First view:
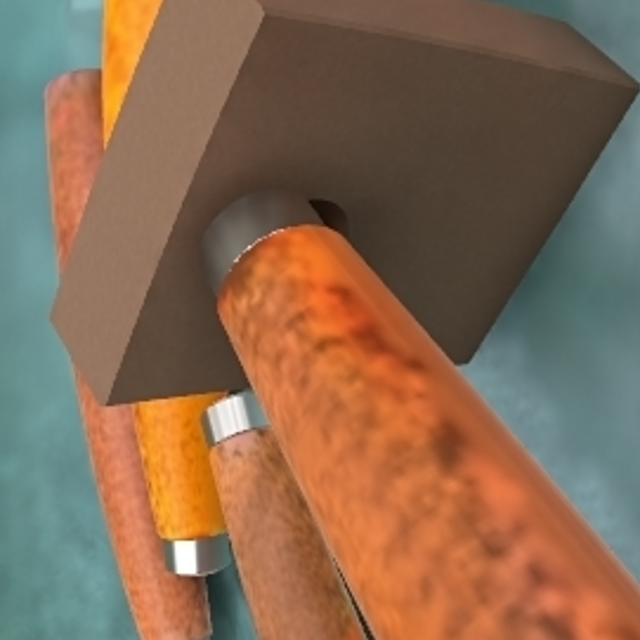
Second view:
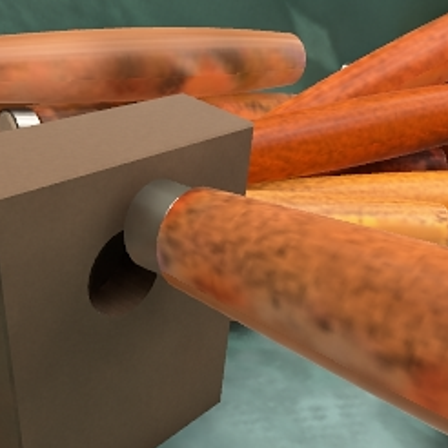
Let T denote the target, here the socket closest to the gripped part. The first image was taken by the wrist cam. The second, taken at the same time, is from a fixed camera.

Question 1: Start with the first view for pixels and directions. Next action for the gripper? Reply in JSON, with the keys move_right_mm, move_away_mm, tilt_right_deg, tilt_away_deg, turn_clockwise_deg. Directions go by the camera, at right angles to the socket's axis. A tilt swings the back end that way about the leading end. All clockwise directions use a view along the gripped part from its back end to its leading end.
{"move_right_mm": 2.6, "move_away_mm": 11.3, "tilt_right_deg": 4, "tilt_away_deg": 5, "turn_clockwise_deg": 0}
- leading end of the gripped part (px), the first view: (253, 233)
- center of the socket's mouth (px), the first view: (292, 253)
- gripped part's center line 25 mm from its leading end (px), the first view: (330, 352)
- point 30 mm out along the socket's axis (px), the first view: (402, 389)
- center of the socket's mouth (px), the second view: (126, 273)
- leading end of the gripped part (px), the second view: (151, 222)
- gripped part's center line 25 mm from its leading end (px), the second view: (250, 261)
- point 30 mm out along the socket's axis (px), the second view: (239, 338)
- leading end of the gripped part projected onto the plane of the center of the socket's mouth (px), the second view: (145, 218)
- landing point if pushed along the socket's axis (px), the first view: (247, 226)
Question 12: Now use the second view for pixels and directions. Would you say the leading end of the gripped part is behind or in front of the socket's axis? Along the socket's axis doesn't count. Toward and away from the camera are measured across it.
in front
